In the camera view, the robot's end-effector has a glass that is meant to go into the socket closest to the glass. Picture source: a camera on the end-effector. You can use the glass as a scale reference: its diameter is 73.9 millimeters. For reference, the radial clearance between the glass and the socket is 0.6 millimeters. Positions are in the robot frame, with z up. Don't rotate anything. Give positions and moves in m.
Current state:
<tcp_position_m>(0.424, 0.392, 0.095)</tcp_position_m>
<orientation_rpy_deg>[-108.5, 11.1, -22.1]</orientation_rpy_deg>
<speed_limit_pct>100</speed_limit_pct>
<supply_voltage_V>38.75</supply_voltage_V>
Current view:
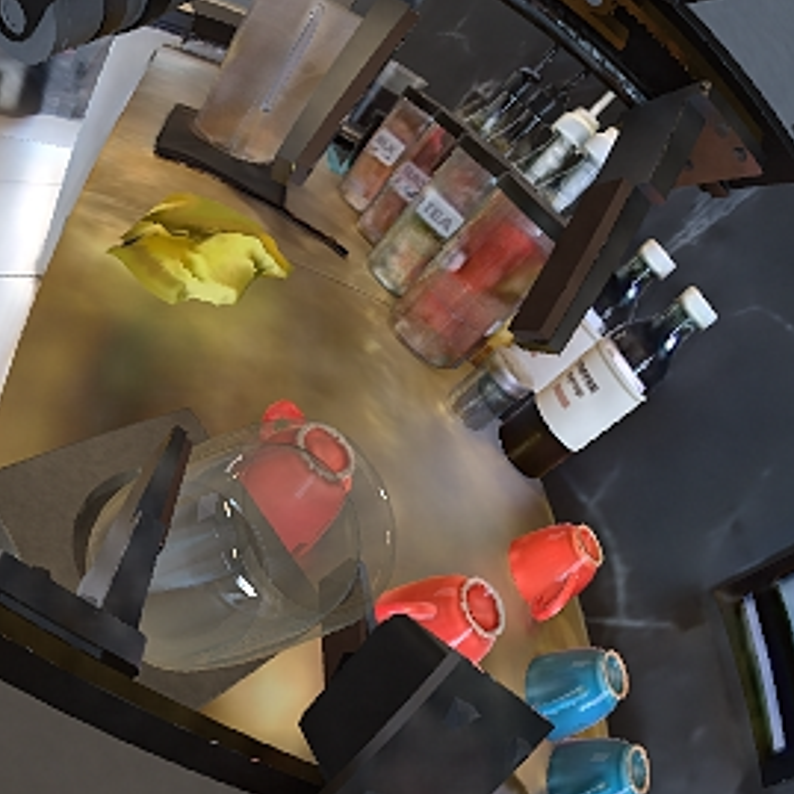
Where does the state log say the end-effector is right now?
(0.424, 0.392, 0.095)
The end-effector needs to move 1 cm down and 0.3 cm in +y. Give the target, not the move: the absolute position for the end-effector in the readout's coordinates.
(0.424, 0.395, 0.085)
